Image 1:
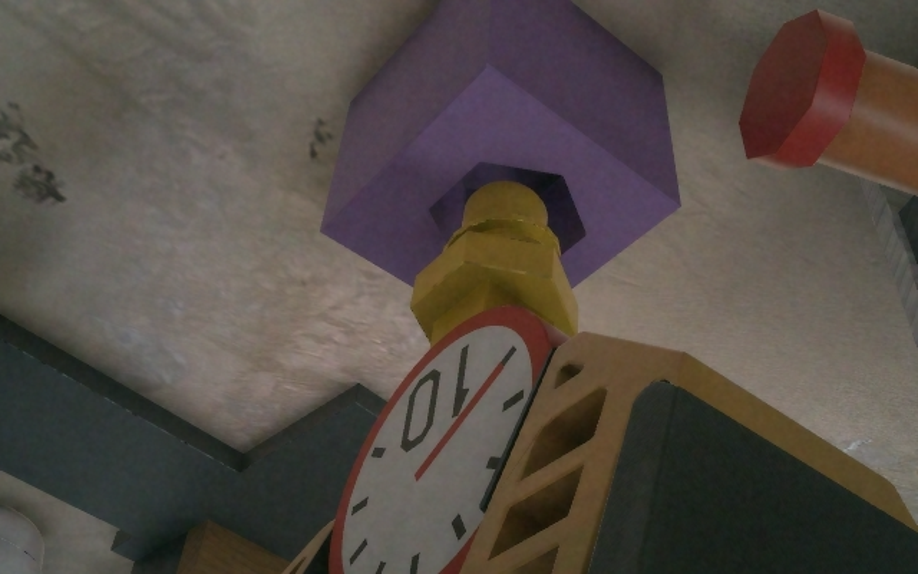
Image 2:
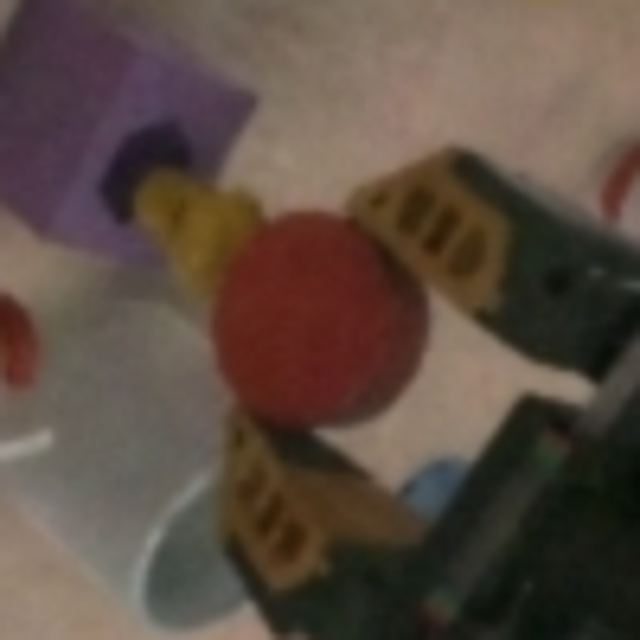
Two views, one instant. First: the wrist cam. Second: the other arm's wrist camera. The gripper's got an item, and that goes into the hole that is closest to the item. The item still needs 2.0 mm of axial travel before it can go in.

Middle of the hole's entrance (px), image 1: (508, 222)
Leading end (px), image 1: (506, 209)
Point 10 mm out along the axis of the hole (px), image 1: (506, 259)
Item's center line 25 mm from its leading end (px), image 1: (495, 305)
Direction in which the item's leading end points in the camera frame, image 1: [0.10, -0.69, 0.72]
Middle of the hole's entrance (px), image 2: (146, 172)
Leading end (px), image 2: (153, 193)
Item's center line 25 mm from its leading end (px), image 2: (220, 245)
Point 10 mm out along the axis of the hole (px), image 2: (172, 193)
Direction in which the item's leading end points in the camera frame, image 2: [-0.64, -0.61, 0.47]
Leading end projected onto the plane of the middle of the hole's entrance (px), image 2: (148, 188)
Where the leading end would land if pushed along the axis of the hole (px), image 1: (506, 201)
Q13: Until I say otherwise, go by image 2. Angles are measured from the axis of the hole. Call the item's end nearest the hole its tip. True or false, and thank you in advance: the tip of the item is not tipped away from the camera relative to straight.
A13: True
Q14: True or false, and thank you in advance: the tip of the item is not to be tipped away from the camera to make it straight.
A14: False
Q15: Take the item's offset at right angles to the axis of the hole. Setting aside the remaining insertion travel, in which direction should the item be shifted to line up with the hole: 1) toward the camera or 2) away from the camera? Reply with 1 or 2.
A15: 1
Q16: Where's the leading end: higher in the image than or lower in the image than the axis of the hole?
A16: Lower
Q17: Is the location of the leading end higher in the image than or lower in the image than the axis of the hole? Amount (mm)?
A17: 2.7 mm lower
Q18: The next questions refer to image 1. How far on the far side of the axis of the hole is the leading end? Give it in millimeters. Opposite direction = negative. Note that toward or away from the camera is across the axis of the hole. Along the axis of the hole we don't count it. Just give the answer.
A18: -5.0
